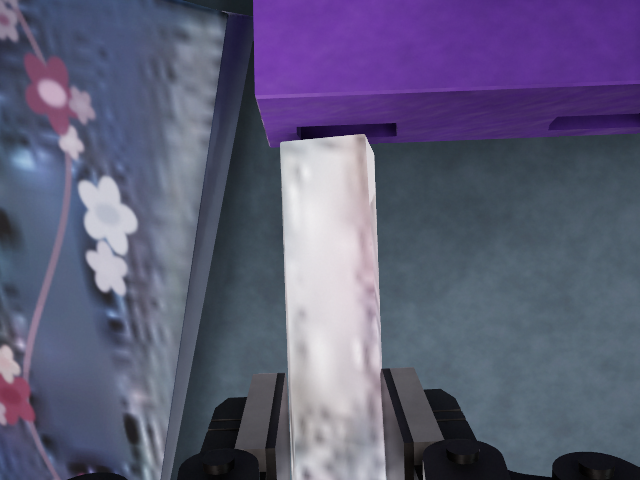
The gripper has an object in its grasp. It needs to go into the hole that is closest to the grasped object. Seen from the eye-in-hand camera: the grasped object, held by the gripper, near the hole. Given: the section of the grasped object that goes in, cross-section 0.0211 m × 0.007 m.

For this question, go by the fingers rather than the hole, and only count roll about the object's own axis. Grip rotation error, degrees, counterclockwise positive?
+9°

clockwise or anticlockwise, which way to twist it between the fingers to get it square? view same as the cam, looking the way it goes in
clockwise

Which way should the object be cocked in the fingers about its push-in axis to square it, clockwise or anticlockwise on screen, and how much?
clockwise, 9°

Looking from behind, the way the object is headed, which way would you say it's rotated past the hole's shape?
Counterclockwise.

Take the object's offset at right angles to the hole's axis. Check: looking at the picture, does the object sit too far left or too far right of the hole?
Too far left

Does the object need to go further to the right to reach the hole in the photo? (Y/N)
Y
